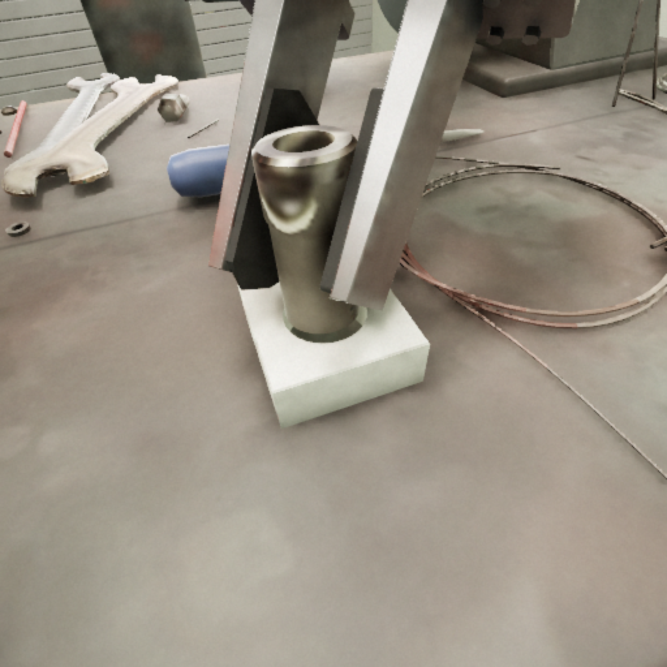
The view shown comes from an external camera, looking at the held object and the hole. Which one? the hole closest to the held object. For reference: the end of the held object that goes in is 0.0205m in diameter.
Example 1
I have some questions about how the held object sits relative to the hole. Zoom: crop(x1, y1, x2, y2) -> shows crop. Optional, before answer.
crop(170, 80, 520, 430)
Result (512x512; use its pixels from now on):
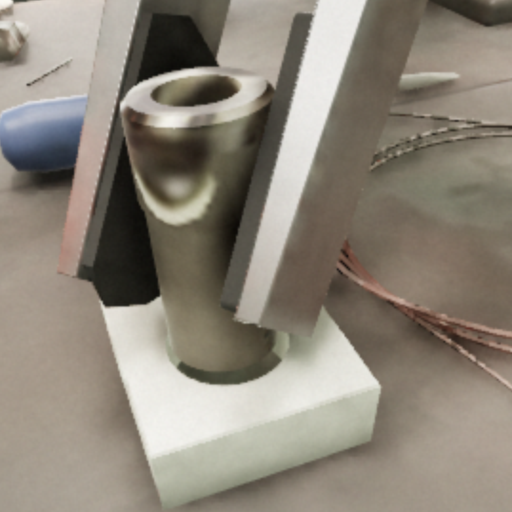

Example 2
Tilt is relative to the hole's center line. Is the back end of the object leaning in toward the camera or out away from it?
away

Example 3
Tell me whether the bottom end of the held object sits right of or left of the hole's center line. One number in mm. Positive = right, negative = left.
0

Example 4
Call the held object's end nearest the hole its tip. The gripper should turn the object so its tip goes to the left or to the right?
So the tip goes to the left.

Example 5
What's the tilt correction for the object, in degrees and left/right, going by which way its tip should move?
2° left
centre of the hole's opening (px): [227, 339]
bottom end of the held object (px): [224, 334]
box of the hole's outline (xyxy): [165, 300, 289, 385]
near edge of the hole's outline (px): [230, 385]
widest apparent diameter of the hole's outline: 124 px
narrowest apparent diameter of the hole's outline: 84 px
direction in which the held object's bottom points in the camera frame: [0.08, 0.73, 0.68]
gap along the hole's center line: 1 mm
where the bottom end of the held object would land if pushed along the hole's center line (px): [224, 339]
